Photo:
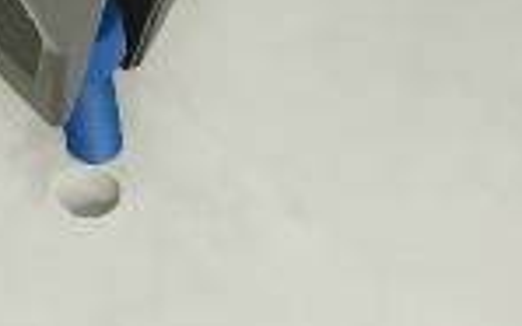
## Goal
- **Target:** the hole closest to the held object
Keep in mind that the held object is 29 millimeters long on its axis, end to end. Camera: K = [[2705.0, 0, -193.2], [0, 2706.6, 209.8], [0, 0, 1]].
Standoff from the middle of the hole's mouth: 6.2 mm
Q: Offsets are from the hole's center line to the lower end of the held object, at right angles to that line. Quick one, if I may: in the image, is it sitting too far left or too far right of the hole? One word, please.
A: right
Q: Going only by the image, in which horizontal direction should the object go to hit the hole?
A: Leftward
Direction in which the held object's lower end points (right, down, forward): [0.19, 0.59, 0.79]
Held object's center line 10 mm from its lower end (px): (87, 100)
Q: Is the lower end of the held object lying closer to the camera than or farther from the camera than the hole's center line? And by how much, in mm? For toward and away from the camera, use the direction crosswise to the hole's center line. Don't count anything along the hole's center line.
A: 3.9 mm farther
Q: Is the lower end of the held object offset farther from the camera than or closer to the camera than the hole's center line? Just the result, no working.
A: Farther
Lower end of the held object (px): (94, 143)
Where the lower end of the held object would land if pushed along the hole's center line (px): (94, 170)
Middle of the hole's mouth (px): (88, 191)
